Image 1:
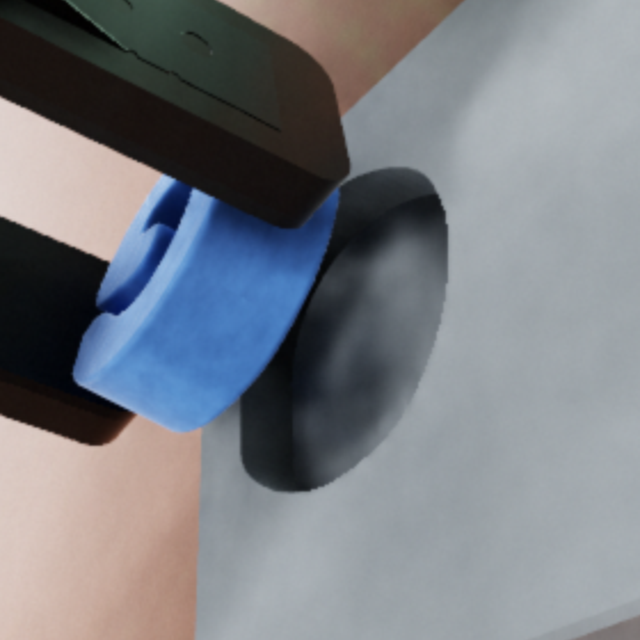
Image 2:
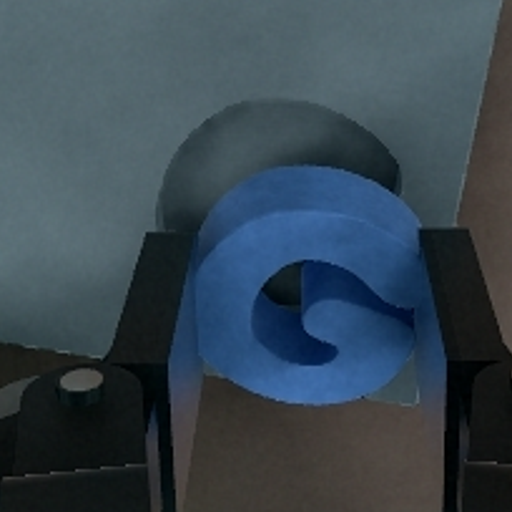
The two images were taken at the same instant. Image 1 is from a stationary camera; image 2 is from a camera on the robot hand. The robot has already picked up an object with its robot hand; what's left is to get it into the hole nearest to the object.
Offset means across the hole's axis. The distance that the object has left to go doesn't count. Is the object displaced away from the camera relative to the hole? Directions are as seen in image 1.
Yes

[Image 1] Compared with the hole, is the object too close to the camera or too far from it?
Too far

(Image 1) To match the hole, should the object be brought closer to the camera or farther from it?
Closer

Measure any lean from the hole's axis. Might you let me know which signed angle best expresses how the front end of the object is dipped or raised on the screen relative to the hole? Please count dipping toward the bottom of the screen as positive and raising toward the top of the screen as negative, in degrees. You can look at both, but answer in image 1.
+7°

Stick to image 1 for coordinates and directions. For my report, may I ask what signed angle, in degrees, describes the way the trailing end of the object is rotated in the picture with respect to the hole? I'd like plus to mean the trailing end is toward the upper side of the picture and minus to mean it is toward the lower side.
+7°

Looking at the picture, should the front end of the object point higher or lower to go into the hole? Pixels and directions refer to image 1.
higher

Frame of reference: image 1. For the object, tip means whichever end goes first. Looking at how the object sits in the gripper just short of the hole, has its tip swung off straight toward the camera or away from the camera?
Its tip has swung 9° toward the camera.

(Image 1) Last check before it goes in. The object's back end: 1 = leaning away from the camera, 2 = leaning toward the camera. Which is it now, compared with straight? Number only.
1

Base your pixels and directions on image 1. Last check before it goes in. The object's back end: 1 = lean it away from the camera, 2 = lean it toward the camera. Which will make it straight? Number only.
2
